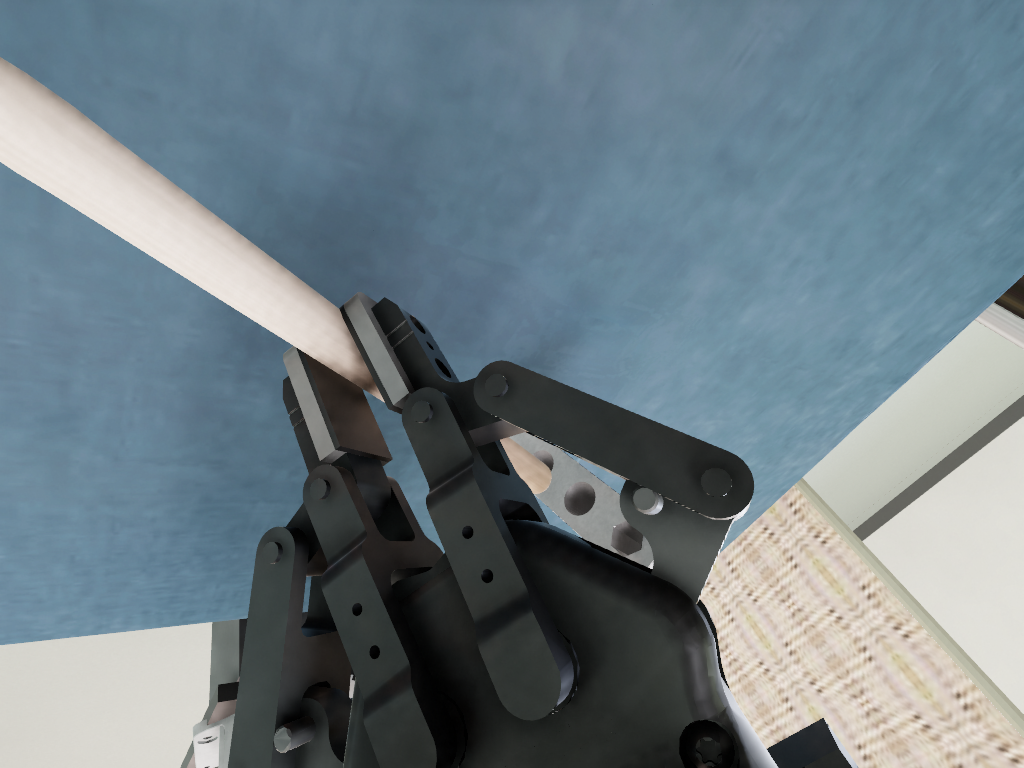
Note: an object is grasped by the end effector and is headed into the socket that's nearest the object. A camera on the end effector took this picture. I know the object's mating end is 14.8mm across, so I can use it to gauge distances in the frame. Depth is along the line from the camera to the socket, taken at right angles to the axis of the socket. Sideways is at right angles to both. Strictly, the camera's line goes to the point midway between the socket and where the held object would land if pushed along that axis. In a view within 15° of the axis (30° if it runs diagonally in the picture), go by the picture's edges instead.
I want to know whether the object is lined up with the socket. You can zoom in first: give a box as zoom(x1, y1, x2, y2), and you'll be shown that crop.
zoom(490, 420, 640, 570)
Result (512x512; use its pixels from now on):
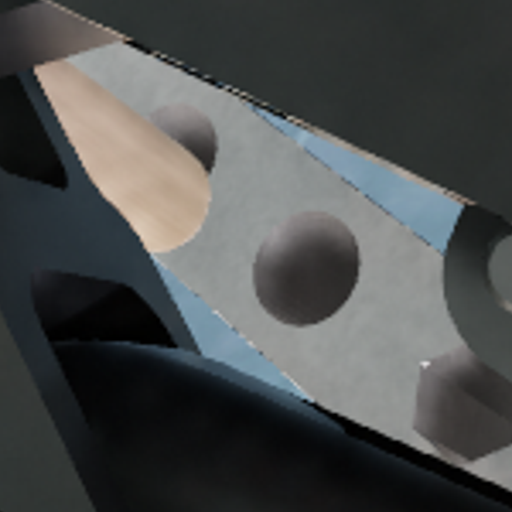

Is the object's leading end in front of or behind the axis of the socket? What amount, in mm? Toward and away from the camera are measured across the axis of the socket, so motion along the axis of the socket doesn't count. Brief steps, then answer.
Leading end at (168, 204), socket at (305, 267)
Gap along the axis ≈ 29.7 mm
Pushed straight in, it lands at (268, 269)
Its miss has a component of 31.0 px away from the viewer
Scale that way ≈ 5.97 px/mm
Offset = 31.0 / 5.97 = 5.2 mm
Answer: 5.2 mm behind

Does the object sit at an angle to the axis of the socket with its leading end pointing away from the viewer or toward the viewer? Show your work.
Leading end at (168, 204)
20 mm back along its center line: (98, 156)
If it were straight, that would be at (90, 153)
The difference has a component of 8.3 px toward the viewer
At about 6.2 px/mm, that's 8.3 / 6.2 = 1.3 mm
Its tail end leans asin(1.3 / 20) = 4° that way, so its leading end points away from the viewer
Answer: Away
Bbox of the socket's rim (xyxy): [253, 210, 359, 326]
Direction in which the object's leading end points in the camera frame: [0.48, 0.44, 0.76]
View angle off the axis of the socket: 31°
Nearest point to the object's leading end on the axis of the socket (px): (207, 201)
